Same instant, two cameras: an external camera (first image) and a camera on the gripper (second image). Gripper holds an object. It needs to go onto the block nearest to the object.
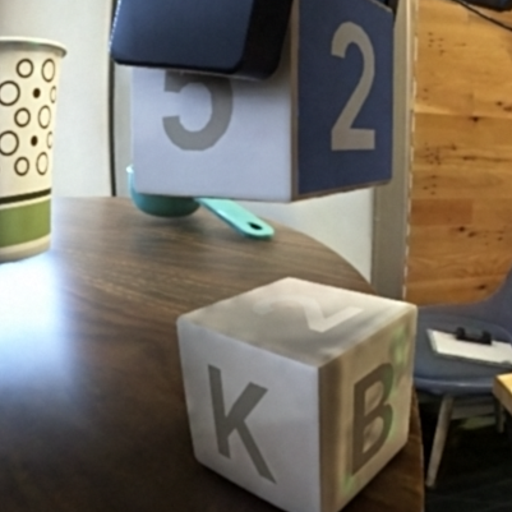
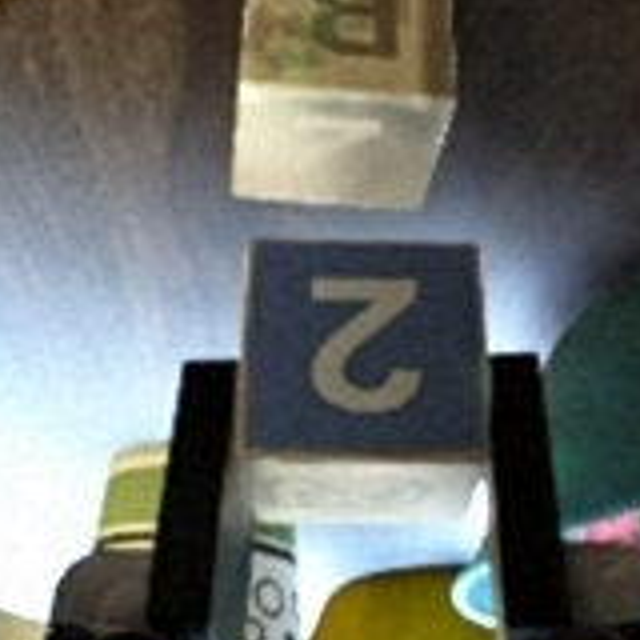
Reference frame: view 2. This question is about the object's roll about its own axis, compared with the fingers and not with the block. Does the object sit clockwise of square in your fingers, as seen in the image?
Yes
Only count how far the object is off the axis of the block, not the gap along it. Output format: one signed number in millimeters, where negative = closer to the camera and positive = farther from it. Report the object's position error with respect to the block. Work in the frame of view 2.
3.7
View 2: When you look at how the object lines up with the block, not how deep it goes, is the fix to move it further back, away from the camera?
No
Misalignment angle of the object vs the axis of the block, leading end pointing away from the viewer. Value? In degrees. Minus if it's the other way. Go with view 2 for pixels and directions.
-0.6
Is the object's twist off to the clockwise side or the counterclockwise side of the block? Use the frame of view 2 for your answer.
counterclockwise
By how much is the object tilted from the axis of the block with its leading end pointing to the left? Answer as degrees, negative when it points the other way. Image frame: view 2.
-0.1
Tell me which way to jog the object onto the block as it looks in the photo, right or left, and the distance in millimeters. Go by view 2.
Left, 3.4 millimeters
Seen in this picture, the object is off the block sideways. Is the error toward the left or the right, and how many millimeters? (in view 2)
Toward the right, 3.4 mm
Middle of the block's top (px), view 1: (299, 310)
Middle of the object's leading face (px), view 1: (267, 188)
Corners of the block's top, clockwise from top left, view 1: (173, 315), (288, 274), (420, 303), (319, 367)
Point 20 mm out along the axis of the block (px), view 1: (299, 188)
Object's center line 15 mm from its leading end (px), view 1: (266, 90)
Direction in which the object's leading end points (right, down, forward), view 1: [-0.01, 0.97, 0.24]
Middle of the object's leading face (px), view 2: (360, 289)
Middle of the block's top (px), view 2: (337, 153)
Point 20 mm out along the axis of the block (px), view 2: (335, 276)
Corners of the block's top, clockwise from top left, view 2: (238, 81), (458, 100), (421, 213), (230, 199)
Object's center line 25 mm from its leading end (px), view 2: (361, 463)
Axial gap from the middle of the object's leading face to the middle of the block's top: 20.1 mm
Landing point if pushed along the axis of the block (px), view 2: (360, 168)
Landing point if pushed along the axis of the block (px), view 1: (269, 312)
